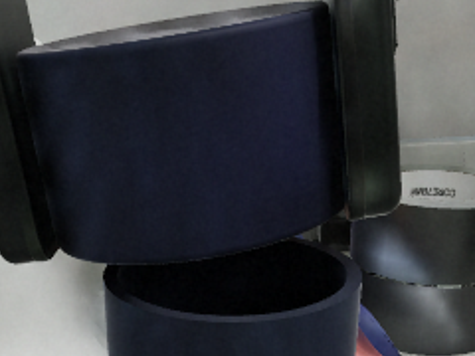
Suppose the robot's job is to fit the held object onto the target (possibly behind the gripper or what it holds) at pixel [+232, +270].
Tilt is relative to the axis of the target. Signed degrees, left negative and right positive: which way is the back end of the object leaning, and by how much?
-8°
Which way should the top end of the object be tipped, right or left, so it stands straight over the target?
It should be tipped right.
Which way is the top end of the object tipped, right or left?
It's tipped left.
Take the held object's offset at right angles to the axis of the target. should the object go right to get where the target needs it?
yes
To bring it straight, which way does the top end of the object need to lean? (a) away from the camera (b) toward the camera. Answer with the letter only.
b
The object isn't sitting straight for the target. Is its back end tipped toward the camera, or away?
Away
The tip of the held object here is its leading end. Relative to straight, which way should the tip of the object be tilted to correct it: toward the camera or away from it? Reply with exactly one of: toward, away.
away
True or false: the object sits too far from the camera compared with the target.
True
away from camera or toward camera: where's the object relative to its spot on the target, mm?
away from camera, 6 mm
